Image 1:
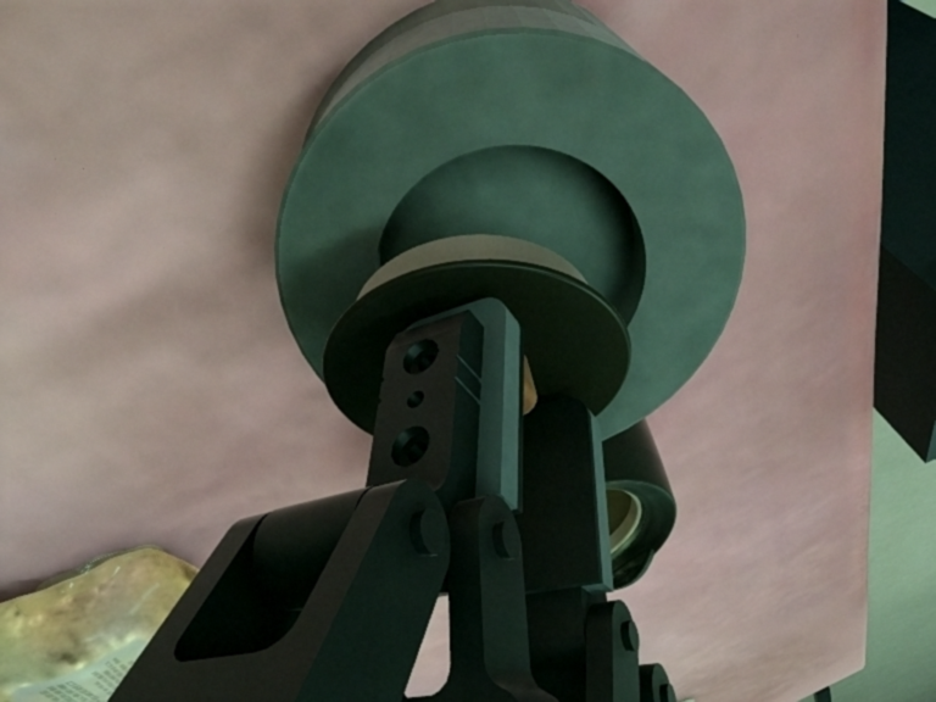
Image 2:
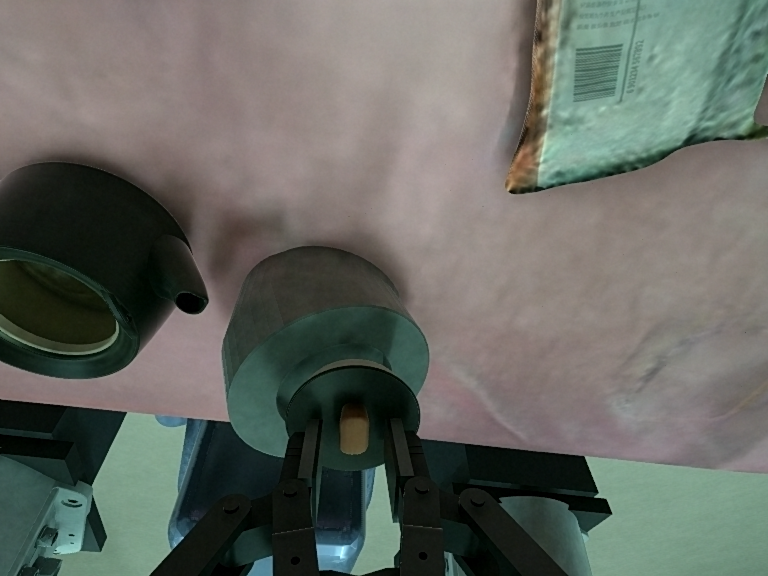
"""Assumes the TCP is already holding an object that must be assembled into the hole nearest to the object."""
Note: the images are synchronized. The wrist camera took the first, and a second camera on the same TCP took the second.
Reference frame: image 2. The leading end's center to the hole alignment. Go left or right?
Left

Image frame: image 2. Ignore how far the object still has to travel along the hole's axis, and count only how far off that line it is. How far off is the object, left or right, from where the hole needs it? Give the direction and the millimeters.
5.2 mm right

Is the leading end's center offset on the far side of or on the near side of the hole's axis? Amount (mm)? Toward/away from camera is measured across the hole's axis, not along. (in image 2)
Near side, 7.3 mm

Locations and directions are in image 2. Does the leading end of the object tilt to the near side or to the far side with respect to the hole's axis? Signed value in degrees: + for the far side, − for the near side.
13.5

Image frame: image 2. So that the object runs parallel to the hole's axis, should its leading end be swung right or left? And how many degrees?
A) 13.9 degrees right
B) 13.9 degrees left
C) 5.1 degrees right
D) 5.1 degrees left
B

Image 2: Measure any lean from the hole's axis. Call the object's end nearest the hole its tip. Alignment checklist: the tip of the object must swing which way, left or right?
left

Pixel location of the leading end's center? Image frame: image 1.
[474, 324]

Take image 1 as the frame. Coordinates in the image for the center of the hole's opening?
[510, 279]

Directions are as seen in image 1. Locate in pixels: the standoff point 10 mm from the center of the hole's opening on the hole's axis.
[513, 299]

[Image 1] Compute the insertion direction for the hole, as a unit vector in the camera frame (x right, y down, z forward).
[-0.02, -0.51, 0.86]

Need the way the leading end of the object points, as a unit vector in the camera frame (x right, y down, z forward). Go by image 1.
[-0.05, -0.77, 0.64]

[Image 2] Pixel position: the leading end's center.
[353, 402]

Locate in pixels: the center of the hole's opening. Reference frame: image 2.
[336, 389]

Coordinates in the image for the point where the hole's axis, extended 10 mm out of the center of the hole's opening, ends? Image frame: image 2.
[342, 404]

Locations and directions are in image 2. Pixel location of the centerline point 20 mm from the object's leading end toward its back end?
[354, 432]

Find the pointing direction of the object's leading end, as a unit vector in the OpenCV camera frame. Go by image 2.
[-0.08, -0.43, 0.90]

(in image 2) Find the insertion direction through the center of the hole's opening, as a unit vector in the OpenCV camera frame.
[-0.36, -0.54, 0.76]

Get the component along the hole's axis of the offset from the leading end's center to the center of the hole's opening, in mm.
17.3 mm

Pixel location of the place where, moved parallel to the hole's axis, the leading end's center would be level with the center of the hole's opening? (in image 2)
[342, 376]

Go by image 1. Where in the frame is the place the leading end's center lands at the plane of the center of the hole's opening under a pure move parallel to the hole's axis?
[472, 287]

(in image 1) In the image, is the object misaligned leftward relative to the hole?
Yes

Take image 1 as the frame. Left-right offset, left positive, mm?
8.9 mm

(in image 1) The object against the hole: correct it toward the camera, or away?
toward the camera

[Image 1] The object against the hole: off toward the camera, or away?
away
